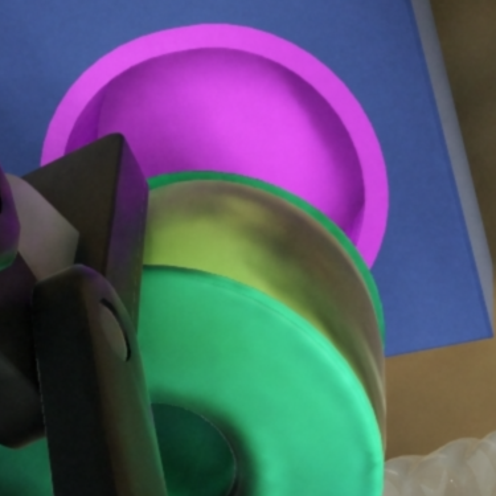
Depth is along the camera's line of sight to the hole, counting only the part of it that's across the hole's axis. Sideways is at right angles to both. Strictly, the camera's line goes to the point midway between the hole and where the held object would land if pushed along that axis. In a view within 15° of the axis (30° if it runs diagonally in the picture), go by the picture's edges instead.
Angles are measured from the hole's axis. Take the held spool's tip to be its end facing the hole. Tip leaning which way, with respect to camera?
Away from the camera.
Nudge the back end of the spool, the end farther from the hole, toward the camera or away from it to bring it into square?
Away from it
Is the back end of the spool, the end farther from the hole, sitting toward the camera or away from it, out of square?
Toward the camera
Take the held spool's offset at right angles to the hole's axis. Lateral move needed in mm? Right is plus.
-9 mm
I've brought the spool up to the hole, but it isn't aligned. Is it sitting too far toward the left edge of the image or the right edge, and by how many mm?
The right edge, 9 mm
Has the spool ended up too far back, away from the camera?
Yes
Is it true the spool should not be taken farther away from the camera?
Yes
